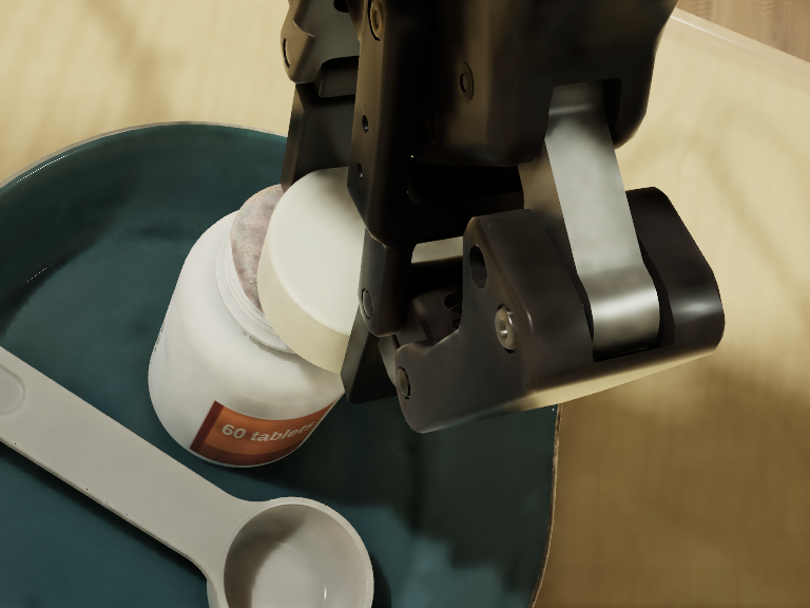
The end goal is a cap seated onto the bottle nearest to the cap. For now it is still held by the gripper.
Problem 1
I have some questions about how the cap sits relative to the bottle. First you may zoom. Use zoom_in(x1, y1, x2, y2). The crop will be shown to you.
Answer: zoom_in(160, 30, 630, 500)
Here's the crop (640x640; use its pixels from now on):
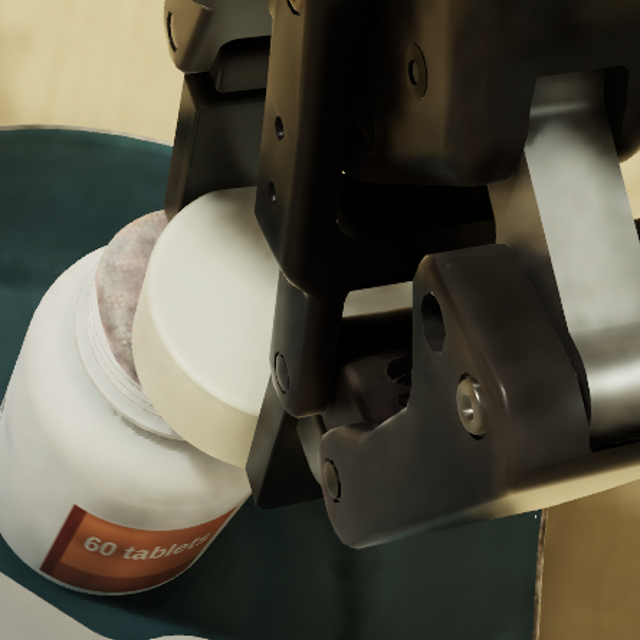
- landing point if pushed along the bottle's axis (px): [262, 360]
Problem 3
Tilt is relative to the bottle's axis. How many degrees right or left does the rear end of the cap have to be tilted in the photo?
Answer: 5° right.
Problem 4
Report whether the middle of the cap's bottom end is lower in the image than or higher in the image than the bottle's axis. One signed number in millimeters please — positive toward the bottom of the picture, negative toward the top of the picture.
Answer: 8.8
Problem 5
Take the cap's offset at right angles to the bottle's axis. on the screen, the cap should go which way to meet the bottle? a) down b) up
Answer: b
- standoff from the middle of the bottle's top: 3.9 mm
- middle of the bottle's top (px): [208, 304]
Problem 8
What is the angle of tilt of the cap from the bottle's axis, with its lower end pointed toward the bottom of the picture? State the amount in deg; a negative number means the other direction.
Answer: 6
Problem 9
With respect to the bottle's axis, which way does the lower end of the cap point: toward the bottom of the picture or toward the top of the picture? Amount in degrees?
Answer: 6° down
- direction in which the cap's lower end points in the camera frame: [-0.23, 0.50, 0.84]
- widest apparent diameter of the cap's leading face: 276 px
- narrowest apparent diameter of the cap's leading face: 229 px
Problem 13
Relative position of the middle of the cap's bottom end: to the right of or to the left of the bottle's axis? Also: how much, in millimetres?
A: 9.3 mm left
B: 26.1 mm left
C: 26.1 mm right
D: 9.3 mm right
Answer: D
